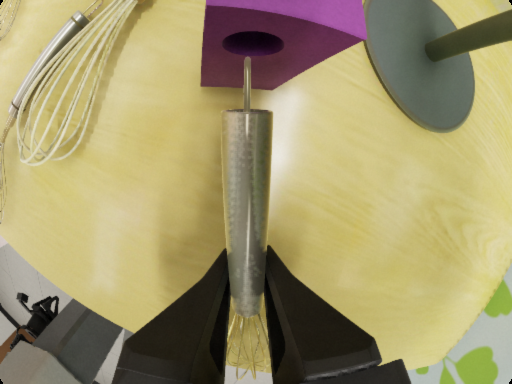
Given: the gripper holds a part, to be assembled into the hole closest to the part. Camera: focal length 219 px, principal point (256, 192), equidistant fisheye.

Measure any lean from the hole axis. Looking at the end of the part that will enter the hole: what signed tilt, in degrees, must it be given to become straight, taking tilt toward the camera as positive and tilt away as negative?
-11°

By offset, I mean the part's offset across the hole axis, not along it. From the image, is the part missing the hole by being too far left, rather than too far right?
Yes

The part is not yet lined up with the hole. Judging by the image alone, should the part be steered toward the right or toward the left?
Toward the right

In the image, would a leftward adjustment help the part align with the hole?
No
